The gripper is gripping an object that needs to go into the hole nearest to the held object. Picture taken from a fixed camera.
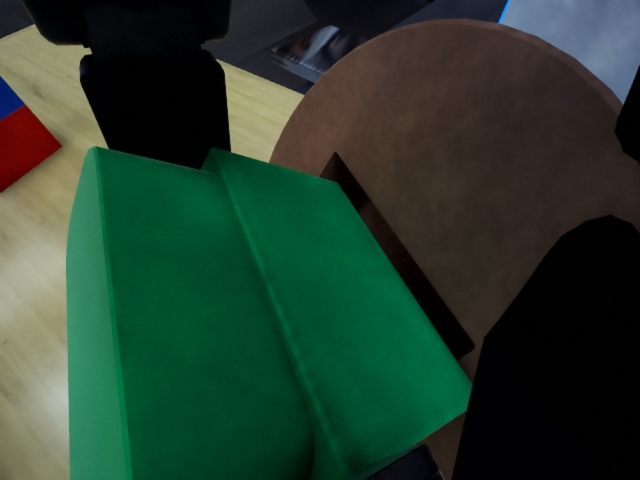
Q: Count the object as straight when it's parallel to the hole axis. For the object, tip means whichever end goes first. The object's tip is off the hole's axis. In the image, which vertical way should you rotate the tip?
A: Up
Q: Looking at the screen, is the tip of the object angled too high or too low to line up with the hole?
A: Too low
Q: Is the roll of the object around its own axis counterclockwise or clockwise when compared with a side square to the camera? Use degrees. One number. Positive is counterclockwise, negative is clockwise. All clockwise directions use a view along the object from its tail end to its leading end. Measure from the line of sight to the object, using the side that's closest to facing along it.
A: 30
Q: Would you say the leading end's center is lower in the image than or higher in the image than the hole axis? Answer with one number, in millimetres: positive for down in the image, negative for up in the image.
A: 9.2
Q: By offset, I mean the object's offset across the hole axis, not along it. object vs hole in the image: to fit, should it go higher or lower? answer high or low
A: high
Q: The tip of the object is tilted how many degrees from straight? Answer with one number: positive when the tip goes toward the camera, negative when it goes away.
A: -5°
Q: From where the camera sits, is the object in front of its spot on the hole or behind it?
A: in front
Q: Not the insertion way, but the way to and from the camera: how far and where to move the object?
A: 3.6 mm farther from the camera
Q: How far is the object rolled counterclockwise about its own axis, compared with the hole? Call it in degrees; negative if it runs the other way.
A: 0
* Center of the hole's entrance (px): (356, 269)
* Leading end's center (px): (354, 304)
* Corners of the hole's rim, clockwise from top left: (335, 150), (477, 347), (380, 408), (288, 226)
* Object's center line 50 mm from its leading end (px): (148, 322)
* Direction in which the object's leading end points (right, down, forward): [0.72, 0.08, 0.69]
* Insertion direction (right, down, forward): [0.78, 0.00, 0.63]
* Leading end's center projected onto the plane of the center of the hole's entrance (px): (369, 301)
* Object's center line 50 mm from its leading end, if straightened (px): (141, 340)
